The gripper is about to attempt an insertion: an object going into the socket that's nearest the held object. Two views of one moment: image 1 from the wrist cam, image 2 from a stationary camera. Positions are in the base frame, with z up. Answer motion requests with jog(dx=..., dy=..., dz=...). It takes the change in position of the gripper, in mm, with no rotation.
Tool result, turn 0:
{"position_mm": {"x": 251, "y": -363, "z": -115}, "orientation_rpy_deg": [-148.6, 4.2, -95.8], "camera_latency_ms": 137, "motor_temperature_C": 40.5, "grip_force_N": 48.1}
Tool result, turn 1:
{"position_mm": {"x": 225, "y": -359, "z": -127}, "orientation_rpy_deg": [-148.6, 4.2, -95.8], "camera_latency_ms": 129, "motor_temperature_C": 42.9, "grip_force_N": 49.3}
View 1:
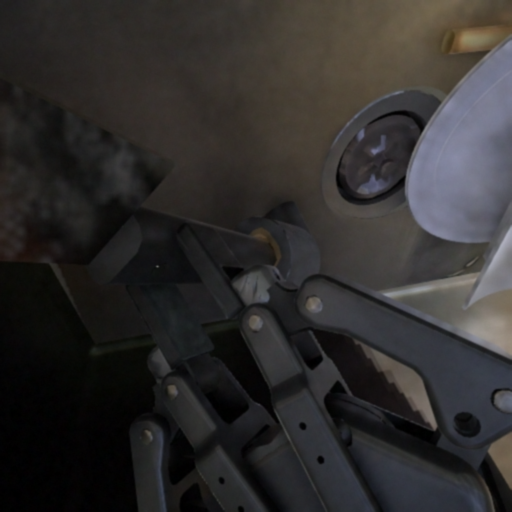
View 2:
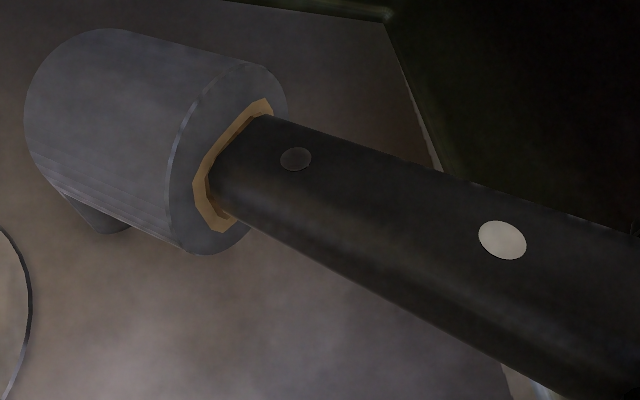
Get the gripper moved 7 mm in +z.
jog(dx=0, dy=0, dz=7)
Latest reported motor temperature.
42.9 C
